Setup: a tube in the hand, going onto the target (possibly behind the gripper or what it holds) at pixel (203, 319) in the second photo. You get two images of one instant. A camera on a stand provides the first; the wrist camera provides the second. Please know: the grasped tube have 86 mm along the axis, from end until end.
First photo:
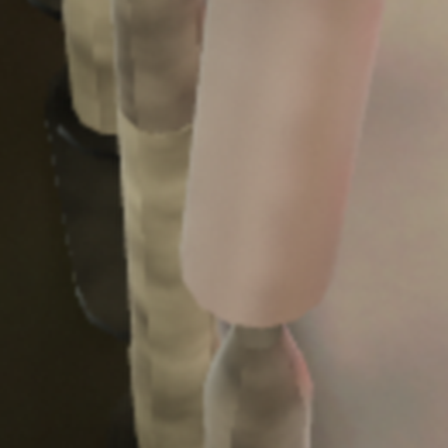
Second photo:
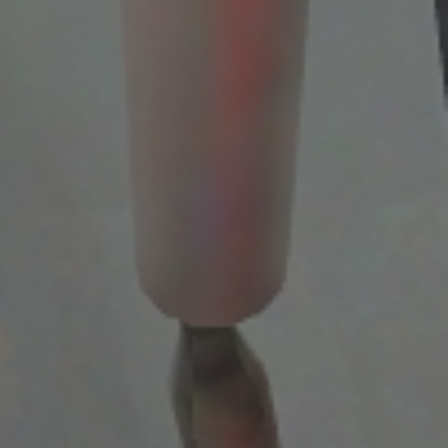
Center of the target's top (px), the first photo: (258, 327)

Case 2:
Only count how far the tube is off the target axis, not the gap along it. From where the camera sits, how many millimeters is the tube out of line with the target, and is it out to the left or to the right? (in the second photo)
1.5 mm, to the right

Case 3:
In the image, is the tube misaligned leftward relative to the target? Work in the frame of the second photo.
No
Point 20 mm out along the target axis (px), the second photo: (176, 187)
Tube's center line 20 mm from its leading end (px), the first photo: (278, 119)
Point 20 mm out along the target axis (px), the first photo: (259, 218)
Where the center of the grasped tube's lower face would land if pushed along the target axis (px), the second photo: (222, 317)
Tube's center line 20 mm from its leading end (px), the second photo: (212, 131)
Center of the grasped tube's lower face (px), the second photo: (211, 261)
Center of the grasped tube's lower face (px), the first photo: (257, 261)

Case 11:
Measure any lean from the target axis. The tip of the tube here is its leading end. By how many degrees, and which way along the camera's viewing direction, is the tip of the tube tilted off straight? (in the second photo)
5.4° away from the camera
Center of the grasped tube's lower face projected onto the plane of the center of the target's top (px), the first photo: (257, 310)
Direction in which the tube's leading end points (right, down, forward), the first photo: [-0.21, 0.59, 0.78]

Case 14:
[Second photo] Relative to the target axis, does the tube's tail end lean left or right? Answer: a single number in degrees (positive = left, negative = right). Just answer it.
-5.0

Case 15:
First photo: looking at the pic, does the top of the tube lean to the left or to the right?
right

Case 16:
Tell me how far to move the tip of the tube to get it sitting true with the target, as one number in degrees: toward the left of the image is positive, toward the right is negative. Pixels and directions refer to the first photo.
-4.2°
